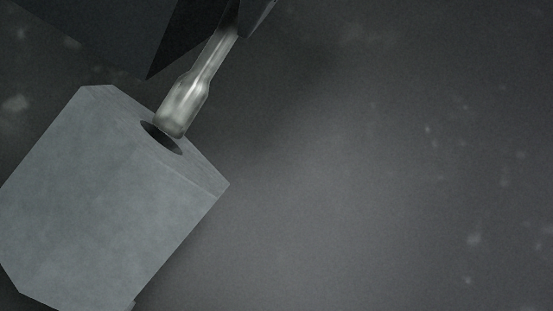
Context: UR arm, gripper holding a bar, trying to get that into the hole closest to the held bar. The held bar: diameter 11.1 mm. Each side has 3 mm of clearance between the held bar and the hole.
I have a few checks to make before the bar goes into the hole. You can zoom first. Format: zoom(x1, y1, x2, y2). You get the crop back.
zoom(110, 20, 290, 200)
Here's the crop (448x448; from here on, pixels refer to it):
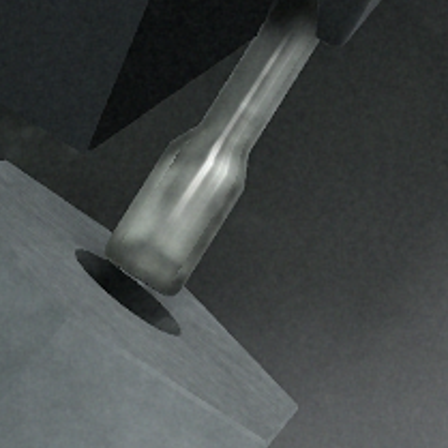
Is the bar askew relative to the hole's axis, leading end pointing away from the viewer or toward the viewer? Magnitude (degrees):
11.8° toward
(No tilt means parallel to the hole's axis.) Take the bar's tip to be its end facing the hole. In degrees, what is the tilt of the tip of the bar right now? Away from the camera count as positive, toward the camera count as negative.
-11.8°
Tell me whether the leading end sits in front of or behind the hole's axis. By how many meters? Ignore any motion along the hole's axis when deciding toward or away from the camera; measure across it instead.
0.000 m
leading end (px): [136, 278]
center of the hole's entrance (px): [128, 292]
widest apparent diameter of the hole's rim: 135 px
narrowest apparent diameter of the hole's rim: 27 px
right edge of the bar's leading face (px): [173, 301]
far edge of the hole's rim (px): [136, 281]
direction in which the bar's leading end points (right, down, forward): [-0.52, 0.85, -0.06]
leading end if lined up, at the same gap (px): [138, 279]
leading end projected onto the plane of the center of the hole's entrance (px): [126, 291]
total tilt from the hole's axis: 13.7°
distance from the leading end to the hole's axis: 0.000 m
